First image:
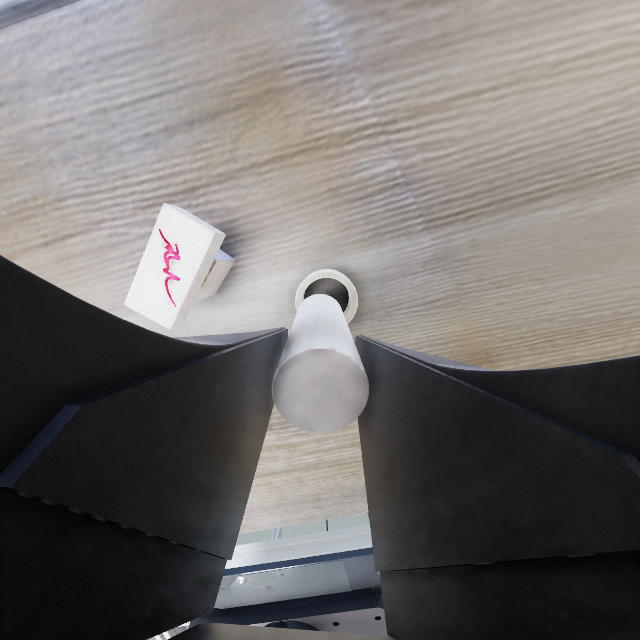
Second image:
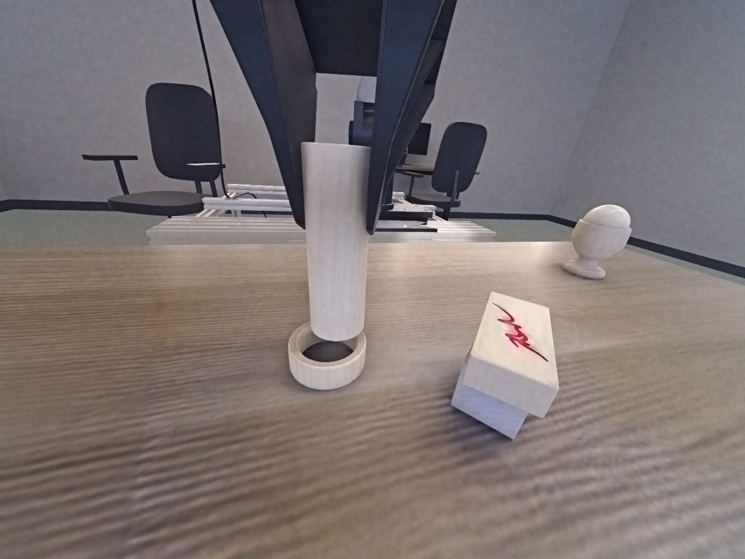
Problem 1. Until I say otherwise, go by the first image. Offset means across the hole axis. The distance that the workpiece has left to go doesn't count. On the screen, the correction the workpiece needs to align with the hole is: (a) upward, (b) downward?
(a) upward

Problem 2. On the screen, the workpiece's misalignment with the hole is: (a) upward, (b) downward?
(b) downward

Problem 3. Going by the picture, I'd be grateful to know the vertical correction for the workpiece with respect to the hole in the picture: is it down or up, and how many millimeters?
Up, 8.5 mm

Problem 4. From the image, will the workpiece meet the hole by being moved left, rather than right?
No

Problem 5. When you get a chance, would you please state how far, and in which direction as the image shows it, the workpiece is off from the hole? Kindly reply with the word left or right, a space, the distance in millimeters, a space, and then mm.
left 4.3 mm
